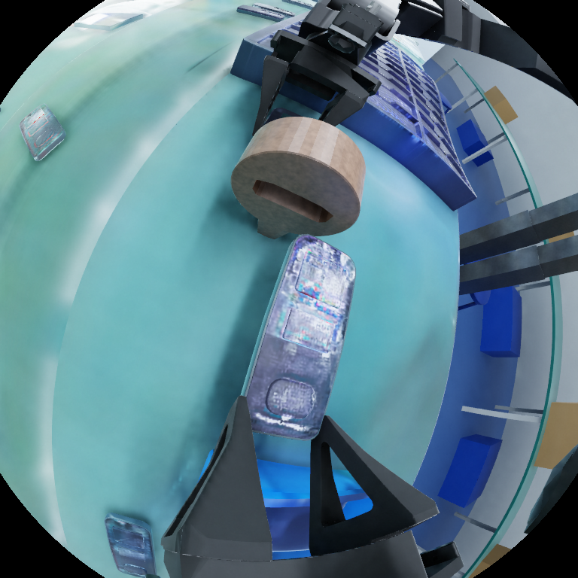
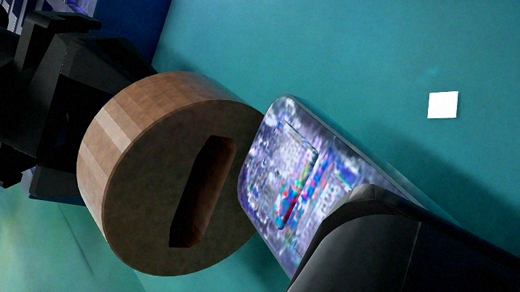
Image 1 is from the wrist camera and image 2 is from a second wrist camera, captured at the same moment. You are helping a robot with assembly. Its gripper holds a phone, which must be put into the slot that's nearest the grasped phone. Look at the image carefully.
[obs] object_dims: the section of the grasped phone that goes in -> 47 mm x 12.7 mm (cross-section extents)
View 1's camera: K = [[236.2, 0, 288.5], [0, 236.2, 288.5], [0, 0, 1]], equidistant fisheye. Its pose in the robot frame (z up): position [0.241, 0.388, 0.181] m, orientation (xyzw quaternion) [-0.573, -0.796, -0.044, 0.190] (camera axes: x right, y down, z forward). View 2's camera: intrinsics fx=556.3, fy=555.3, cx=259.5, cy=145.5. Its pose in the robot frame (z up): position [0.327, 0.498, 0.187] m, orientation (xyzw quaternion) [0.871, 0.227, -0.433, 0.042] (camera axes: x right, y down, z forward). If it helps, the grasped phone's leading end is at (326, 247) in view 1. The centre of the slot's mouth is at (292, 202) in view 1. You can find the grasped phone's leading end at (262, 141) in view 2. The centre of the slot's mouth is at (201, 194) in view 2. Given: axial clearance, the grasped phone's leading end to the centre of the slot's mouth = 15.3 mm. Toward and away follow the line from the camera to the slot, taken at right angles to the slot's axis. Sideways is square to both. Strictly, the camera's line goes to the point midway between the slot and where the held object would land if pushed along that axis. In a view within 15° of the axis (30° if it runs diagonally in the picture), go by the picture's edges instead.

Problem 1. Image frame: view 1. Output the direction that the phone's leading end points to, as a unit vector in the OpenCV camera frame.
[0.27, -0.89, 0.38]
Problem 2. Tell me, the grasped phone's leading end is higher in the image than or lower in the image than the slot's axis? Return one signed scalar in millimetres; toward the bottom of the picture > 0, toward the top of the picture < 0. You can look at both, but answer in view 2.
-31
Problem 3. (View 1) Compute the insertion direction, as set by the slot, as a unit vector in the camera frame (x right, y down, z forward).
[0.27, -0.93, 0.25]
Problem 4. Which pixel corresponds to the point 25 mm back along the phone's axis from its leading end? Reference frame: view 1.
(318, 280)
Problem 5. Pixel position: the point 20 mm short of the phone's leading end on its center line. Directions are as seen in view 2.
(285, 167)
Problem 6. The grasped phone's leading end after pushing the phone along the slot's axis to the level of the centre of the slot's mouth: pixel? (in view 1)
(331, 227)
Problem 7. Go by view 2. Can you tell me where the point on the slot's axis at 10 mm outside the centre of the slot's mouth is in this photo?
(212, 206)
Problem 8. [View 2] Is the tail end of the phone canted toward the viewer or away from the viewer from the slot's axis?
toward
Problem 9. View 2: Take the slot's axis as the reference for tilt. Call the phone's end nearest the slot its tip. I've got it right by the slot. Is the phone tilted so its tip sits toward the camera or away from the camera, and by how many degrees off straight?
Tip away from the camera, 4.6°
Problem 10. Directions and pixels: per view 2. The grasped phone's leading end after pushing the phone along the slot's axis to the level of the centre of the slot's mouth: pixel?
(242, 125)
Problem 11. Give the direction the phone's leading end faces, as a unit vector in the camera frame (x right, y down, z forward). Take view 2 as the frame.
[-0.41, -0.46, 0.79]
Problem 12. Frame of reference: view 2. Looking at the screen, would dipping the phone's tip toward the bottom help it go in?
Yes
